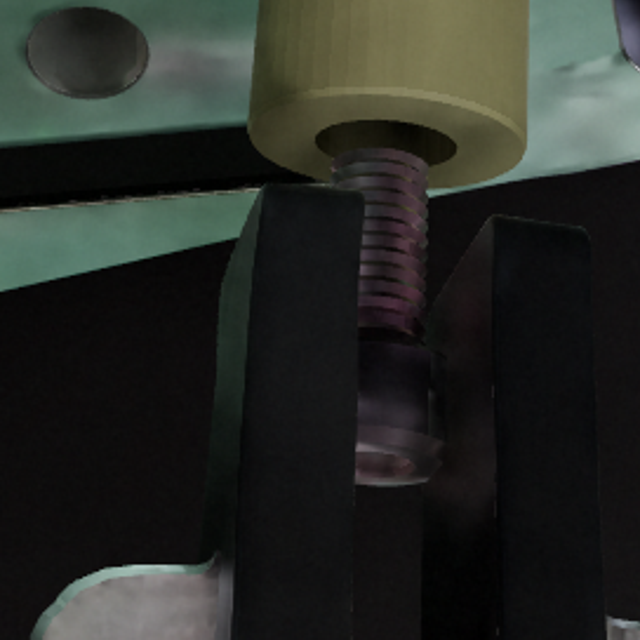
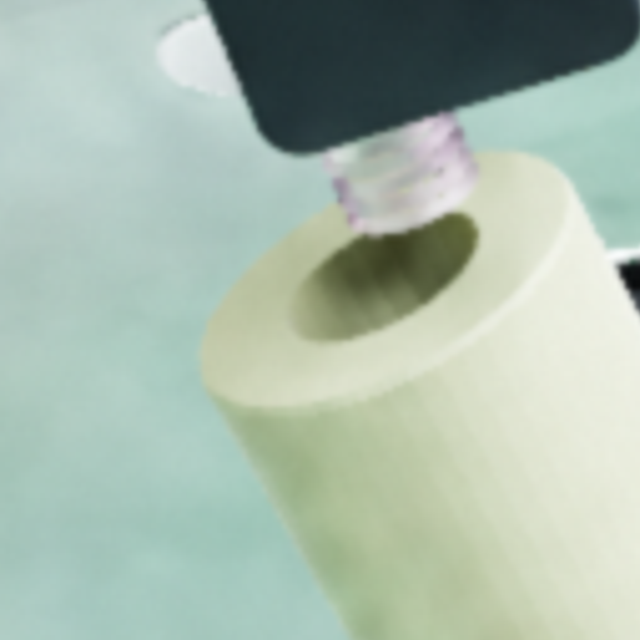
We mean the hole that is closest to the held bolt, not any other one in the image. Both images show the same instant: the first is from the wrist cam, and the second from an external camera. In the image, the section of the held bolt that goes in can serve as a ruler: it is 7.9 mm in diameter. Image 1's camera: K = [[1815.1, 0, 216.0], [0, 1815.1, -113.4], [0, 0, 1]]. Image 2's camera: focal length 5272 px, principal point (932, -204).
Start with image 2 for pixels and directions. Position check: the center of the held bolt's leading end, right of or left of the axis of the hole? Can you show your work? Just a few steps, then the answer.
Leading end at (412, 193), hole at (382, 275)
Gap along the axis ≈ 3.3 mm
Pushed straight in, it lands at (438, 241)
Its miss has a component of 65.4 px right
Scale that way ≈ 18.11 px/mm
Offset = 65.4 / 18.11 = 3.6 mm
So: Right
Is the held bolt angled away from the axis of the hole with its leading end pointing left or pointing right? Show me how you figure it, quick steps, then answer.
Leading end at (412, 193)
10 mm back along its center line: (349, 41)
If it were straight, that would be at (333, 48)
The difference has a component of 16.5 px right
At about 18.41 px/mm, that's 16.5 / 18.41 = 0.9 mm
Its back end leans asin(0.9 / 10) = 5° that way, so its leading end points left
So: Left
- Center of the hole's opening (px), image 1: (385, 145)
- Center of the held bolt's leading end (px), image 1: (379, 168)
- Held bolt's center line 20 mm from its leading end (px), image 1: (370, 416)
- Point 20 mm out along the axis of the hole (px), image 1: (372, 388)
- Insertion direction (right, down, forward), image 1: [0.09, -0.88, 0.46]
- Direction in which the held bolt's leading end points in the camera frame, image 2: [0.31, 0.86, 0.41]
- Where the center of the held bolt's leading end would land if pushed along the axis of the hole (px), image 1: (381, 129)
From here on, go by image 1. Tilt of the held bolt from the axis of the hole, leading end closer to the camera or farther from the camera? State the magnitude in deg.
Farther, 5°
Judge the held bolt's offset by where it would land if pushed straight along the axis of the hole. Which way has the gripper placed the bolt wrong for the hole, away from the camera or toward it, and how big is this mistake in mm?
Toward the camera, 3.6 mm.
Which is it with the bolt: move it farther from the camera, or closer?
Move it farther from the camera, 3.6 mm.
